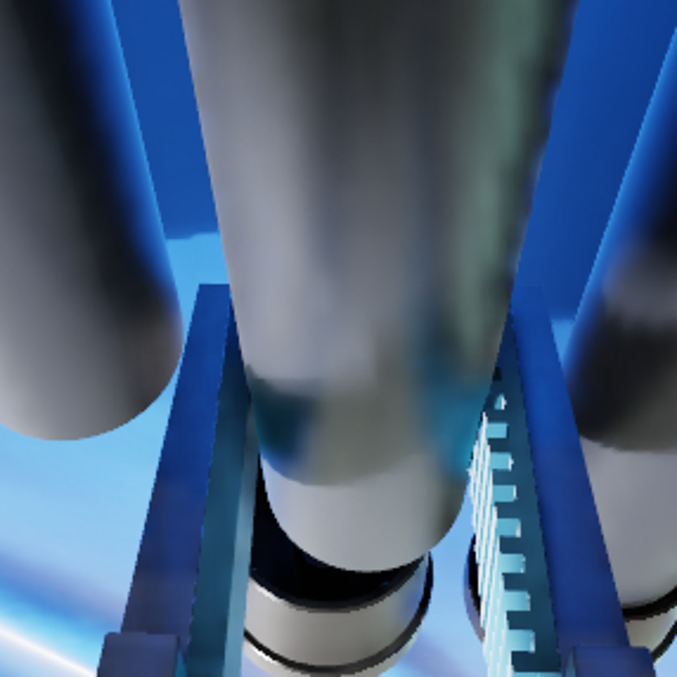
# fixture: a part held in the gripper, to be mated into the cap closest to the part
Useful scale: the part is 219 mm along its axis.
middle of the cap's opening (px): (326, 508)
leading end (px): (365, 474)
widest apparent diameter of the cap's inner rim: 188 px
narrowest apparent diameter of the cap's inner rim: 172 px
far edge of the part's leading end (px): (370, 382)
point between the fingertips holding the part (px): (367, 350)
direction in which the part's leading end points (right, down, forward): [0.06, 0.45, 0.89]
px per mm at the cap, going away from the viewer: 6.9
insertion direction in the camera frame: [0.03, 0.51, 0.86]
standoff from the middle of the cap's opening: 15.9 mm
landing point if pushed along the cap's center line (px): (360, 522)
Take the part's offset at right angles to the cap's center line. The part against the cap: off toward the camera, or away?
toward the camera
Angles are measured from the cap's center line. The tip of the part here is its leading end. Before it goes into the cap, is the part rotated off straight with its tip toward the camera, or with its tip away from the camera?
It's rotated with its tip away from the camera.
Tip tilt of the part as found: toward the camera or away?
As found, the tip is tilted 4° away from the camera.
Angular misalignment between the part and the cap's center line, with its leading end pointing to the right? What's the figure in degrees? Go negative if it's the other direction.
1
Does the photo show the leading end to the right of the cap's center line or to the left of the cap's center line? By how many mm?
right, 4.7 mm
